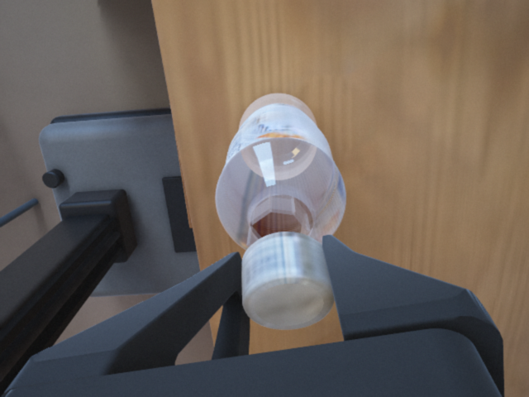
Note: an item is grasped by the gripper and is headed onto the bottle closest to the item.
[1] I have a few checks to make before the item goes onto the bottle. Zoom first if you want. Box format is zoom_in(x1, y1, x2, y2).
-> zoom_in(200, 160, 350, 310)
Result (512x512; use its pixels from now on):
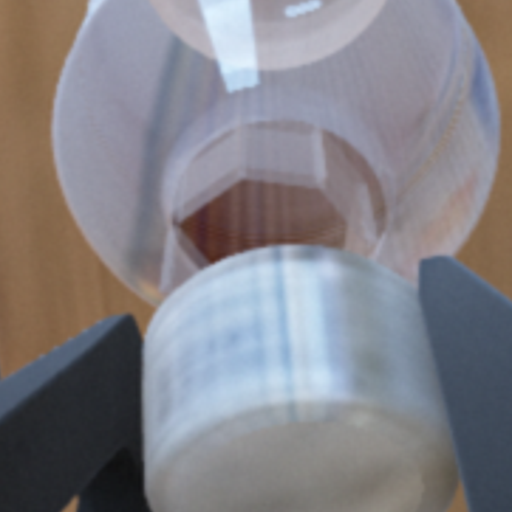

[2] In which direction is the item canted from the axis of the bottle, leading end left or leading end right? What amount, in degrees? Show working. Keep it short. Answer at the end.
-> Leading end at (289,337)
10 mm back along its center line: (296,415)
If it were straight, that would be at (291,390)
The difference has a component of 4.1 px right
At about 10.61 px/mm, that's 4.1 / 10.61 = 0.4 mm
Its rear end leans asin(0.4 / 10) = 2° that way, so its leading end points left
=> left, 2°

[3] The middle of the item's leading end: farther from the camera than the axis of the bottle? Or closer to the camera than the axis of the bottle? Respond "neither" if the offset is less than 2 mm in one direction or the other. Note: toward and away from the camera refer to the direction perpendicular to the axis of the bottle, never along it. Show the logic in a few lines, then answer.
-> Leading end at (289,337), bottle at (267,266)
Gap along the axis ≈ 10.6 mm
Pushed straight on, it lands at (287,288)
Its miss has a component of 22.3 px farther from the camera
Scale that way ≈ 8.29 px/mm
Offset = 22.3 / 8.29 = 2.7 mm
=> farther

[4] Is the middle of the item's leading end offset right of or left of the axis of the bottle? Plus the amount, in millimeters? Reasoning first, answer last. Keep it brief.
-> Leading end at (289,337), bottle at (267,266)
Gap along the axis ≈ 10.6 mm
Pushed straight on, it lands at (287,288)
Its miss has a component of 18.7 px right
Scale that way ≈ 9.32 px/mm
Offset = 18.7 / 9.32 = 2.0 mm
=> right, 2.0 mm

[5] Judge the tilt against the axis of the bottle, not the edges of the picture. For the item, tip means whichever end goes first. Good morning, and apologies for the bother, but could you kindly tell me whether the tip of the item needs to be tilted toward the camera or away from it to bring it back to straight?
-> Away
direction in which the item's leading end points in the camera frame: [-0.03, -0.63, 0.77]
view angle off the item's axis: 48°
